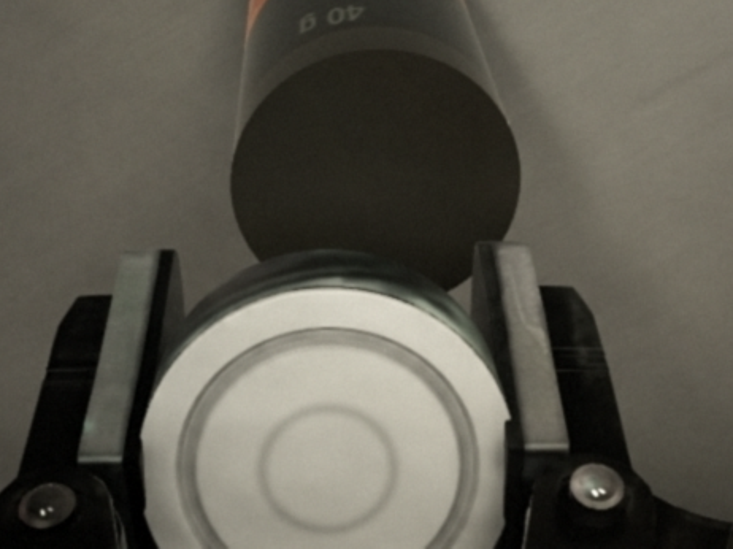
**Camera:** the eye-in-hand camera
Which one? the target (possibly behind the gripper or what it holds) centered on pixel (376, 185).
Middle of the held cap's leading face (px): (327, 416)
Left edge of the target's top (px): (229, 195)
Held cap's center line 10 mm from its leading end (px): (327, 457)
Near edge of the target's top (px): (367, 48)
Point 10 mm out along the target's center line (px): (380, 219)
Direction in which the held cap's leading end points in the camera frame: [-0.03, -0.20, 0.98]
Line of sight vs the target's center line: 26°
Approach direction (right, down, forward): [-0.04, -0.38, 0.93]
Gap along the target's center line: 37.3 mm
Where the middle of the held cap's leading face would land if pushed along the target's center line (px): (322, 257)
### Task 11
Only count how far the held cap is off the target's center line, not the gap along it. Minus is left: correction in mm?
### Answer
8.1 mm
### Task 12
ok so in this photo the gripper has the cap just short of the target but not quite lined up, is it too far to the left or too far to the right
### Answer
too far to the left
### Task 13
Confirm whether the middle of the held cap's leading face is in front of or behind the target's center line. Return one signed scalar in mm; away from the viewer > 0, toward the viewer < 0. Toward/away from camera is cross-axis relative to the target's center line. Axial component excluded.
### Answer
10.7
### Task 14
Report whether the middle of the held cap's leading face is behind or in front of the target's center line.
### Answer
Behind
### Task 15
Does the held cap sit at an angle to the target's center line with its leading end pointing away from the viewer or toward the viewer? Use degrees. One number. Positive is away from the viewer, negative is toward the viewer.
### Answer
10
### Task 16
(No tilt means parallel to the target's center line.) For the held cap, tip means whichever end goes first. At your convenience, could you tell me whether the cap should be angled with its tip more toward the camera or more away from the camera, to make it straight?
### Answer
Toward
